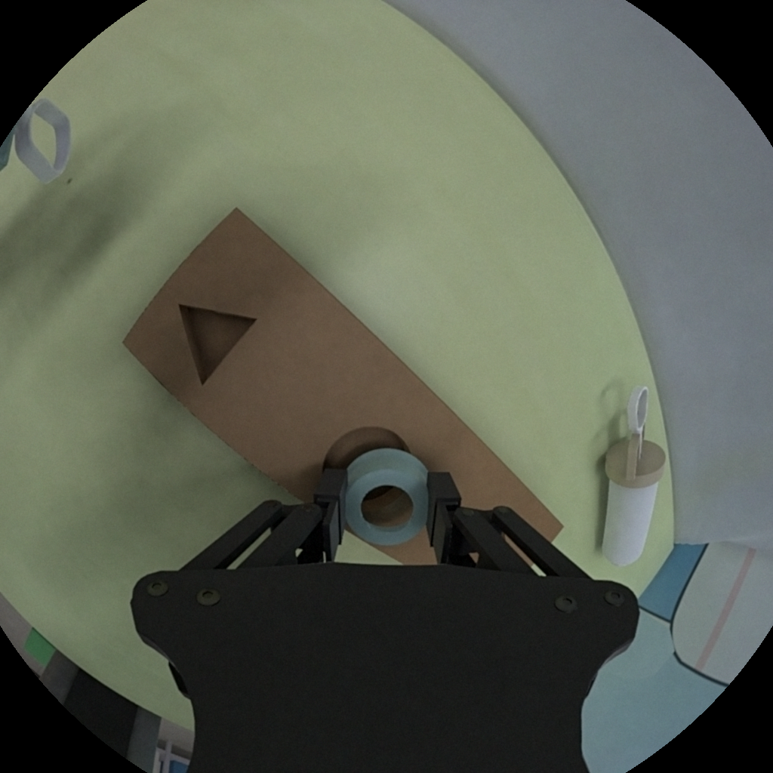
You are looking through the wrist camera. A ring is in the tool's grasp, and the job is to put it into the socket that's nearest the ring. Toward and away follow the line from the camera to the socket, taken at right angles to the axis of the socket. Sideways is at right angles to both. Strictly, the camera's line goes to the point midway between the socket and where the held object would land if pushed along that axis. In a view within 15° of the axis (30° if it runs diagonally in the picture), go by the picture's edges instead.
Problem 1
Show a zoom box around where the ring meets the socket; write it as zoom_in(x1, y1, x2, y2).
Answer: zoom_in(220, 360, 450, 590)
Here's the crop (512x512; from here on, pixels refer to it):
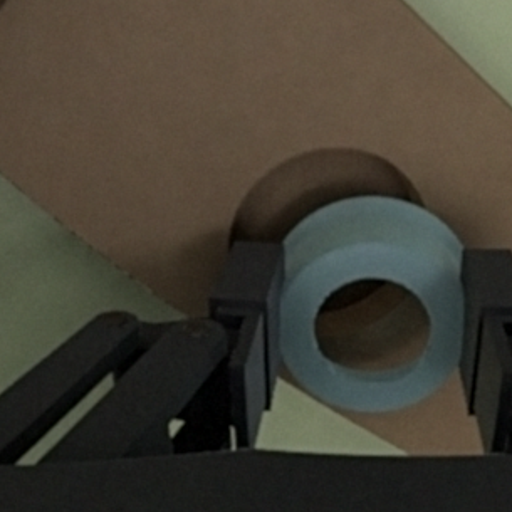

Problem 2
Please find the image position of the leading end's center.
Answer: [371, 295]

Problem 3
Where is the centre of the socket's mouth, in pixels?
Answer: [331, 246]

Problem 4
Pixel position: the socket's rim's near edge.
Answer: [281, 162]

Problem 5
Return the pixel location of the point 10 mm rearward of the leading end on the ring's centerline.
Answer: [372, 317]

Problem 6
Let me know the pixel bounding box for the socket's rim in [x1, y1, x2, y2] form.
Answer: [228, 147, 429, 336]

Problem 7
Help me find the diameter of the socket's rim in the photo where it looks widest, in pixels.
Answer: 205 px

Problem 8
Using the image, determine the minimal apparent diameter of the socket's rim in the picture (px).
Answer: 185 px

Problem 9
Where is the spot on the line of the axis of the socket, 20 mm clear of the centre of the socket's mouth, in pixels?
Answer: [360, 295]

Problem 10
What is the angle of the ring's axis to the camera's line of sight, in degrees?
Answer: 22°

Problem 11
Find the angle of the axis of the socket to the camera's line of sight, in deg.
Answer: 25°

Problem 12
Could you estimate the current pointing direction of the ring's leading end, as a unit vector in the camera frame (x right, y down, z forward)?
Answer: [-0.01, -0.04, 1.00]

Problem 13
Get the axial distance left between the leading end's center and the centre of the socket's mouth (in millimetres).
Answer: 6.4 mm

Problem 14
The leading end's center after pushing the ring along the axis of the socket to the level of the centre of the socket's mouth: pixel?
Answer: [362, 280]

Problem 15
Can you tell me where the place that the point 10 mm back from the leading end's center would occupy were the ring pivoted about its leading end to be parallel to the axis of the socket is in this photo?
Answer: [388, 321]

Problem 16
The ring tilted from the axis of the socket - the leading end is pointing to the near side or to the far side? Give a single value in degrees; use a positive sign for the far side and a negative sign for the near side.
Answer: +11

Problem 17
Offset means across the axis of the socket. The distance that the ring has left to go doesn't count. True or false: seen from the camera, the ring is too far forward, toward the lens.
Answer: False

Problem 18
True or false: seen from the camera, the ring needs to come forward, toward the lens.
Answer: True
